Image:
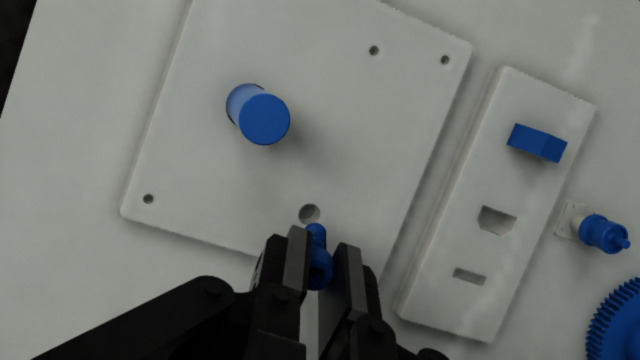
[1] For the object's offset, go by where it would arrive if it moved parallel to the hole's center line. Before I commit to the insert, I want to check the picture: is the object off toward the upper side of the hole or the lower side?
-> It's off toward the lower side in the picture.

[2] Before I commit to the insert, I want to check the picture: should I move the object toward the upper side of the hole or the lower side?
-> Move it toward the upper side in the picture.

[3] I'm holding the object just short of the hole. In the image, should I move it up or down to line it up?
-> up

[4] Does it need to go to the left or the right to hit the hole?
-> right

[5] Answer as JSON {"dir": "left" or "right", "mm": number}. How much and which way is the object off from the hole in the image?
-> {"dir": "left", "mm": 1}

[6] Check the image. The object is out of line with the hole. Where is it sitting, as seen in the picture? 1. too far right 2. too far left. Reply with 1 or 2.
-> 2

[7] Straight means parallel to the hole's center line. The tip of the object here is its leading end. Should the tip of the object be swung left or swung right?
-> It should be swung left.

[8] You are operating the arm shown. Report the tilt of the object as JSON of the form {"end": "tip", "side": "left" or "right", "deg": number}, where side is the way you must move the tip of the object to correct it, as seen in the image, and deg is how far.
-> {"end": "tip", "side": "left", "deg": 13}

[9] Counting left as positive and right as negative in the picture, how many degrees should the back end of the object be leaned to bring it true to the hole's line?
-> -13°

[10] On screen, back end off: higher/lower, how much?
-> Lower, 13°
